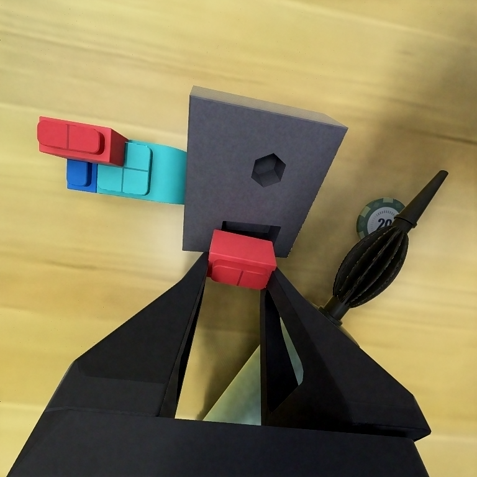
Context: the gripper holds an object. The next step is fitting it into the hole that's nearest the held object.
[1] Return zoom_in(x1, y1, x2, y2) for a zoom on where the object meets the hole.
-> zoom_in(170, 160, 310, 300)
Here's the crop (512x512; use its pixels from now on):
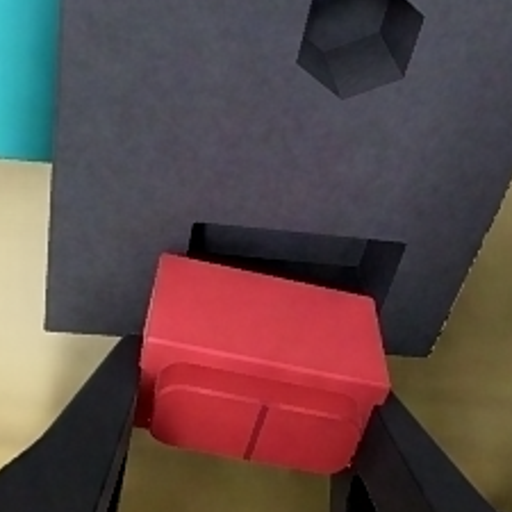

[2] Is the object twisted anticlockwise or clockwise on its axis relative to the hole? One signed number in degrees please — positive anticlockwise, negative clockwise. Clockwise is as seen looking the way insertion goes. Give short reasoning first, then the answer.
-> Across its leading end, its midline runs from (151, 295) to (358, 338)
Matched to the hole, that would run from (151, 300) to (359, 333)
So it's rolled about 3° clockwise
Answer: -3

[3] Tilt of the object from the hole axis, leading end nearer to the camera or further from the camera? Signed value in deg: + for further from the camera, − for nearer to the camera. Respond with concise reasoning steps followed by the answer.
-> If it were straight, the object would be seen about 43° from end-on
It's seen about 37° from end-on
Its back end leans 43 - 37 = 6° nearer to the camera, so its leading end points further from the camera
Answer: 6

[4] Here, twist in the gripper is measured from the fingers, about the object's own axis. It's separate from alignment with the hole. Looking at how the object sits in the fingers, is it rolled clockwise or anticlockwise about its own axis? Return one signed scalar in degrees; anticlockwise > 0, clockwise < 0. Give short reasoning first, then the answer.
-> Across its leading end, its midline runs from (151, 295) to (358, 338)
Square in the fingers, that would run from (151, 299) to (359, 334)
So it's rolled about 3° clockwise
Answer: -3

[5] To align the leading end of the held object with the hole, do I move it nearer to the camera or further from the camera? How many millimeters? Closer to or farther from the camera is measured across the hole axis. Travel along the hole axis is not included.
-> 1.8 mm nearer

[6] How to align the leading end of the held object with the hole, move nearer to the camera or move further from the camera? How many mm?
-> 1.8 mm nearer

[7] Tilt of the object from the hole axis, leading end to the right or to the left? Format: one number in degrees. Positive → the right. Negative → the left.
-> 5

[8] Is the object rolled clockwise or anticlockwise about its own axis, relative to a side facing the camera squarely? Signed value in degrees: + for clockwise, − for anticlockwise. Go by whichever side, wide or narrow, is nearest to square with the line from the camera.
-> 14
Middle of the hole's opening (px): (290, 275)
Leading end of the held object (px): (256, 317)
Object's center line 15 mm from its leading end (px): (256, 385)
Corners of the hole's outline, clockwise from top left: (193, 221), (407, 242), (375, 322), (177, 307)
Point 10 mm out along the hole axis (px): (300, 320)
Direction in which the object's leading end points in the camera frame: [0.01, -0.58, 0.82]
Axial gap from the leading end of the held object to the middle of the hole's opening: 5.8 mm
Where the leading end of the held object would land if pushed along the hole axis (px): (252, 291)
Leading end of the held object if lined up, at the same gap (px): (296, 300)
